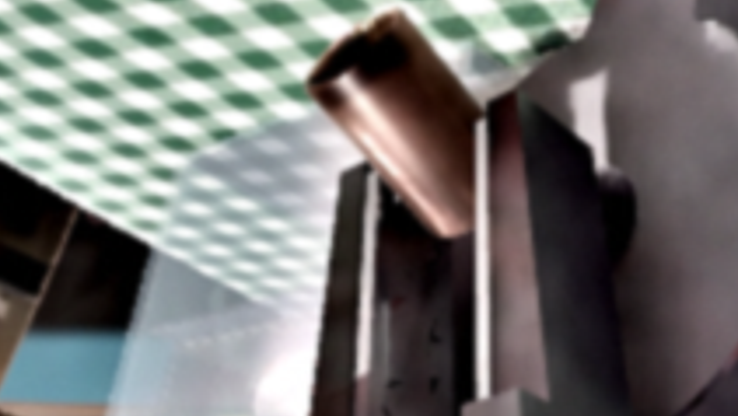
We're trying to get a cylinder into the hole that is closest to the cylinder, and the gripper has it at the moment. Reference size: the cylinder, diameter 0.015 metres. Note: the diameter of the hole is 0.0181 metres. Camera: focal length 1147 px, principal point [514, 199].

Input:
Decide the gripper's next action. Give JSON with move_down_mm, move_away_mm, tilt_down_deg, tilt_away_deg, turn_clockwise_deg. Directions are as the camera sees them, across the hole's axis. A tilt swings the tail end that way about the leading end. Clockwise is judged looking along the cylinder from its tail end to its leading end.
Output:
{"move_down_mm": -2.9, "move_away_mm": -6.2, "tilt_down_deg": 19, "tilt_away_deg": -13, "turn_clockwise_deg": 0}

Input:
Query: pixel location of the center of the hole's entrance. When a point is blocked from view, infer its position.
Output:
[581, 228]

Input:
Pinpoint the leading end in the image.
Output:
[480, 199]

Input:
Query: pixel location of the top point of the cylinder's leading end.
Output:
[522, 158]

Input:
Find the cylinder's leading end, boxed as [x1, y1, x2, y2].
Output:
[433, 157, 528, 242]

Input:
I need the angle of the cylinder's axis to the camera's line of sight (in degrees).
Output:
66

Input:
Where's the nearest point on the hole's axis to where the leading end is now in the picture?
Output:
[518, 193]

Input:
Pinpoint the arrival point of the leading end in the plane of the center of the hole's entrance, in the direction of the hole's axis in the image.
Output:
[542, 233]
